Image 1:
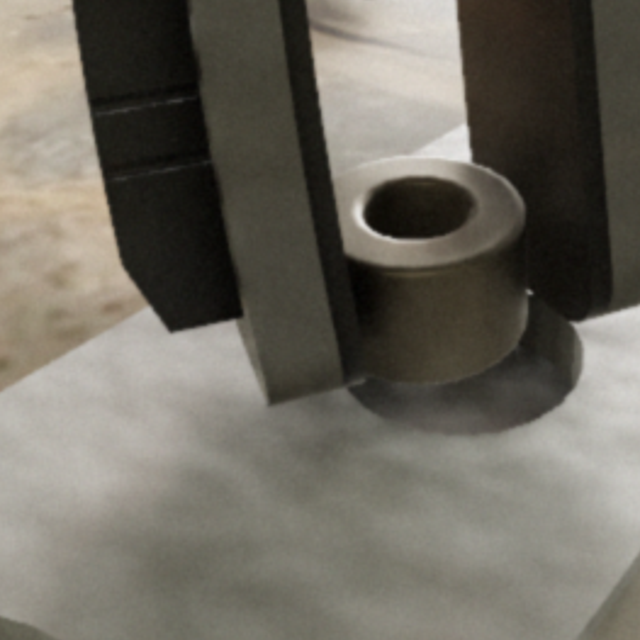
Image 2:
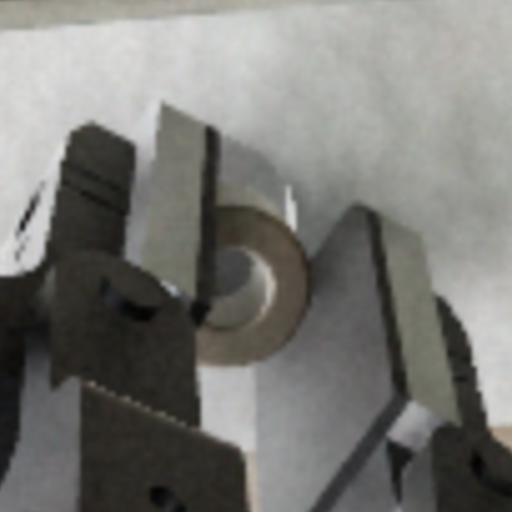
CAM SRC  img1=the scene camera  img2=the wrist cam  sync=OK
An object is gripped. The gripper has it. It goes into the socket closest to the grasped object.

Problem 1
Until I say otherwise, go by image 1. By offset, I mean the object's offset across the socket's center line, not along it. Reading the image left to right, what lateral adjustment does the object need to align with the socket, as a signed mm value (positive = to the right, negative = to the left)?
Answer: +2.9 mm

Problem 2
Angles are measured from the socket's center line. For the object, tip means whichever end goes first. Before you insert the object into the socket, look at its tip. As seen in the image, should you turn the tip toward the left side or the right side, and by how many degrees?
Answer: The left side, 2 degrees

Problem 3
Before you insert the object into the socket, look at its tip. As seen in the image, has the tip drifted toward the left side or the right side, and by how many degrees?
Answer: The right side, 2 degrees
